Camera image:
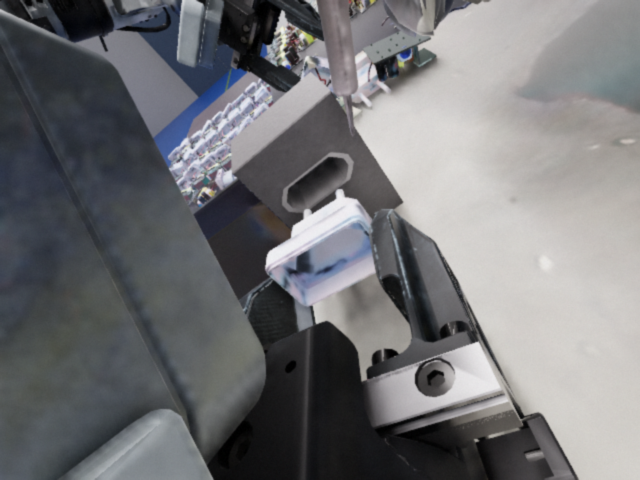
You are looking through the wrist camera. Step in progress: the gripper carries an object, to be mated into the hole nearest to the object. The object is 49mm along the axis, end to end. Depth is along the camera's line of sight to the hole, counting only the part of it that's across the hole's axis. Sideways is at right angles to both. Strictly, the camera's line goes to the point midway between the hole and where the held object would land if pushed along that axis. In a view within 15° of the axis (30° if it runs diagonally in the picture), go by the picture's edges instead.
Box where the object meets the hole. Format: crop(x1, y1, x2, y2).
crop(230, 110, 440, 320)
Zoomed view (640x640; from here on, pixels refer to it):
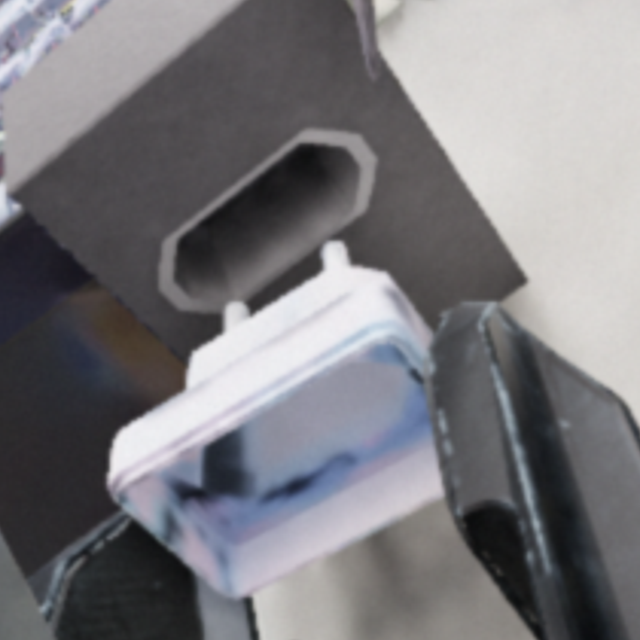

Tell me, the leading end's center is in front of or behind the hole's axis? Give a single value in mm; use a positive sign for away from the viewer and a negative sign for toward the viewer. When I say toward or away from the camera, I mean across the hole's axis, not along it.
2.7

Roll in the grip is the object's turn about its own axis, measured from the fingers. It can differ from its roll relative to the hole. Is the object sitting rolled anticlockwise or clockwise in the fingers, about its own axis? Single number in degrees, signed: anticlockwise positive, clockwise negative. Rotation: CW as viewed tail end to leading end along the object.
1.4

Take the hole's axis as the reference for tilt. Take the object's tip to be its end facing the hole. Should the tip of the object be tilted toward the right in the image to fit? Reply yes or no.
no

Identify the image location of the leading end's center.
[283, 276]

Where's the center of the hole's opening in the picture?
[266, 225]

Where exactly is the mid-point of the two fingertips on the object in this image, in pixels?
[302, 412]

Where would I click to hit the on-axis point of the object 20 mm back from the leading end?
[291, 347]

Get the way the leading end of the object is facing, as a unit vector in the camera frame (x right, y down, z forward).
[-0.05, -0.61, 0.79]

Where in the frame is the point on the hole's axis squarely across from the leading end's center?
[283, 260]

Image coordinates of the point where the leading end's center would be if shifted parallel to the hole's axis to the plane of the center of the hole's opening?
[266, 240]

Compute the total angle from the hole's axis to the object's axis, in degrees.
10.2
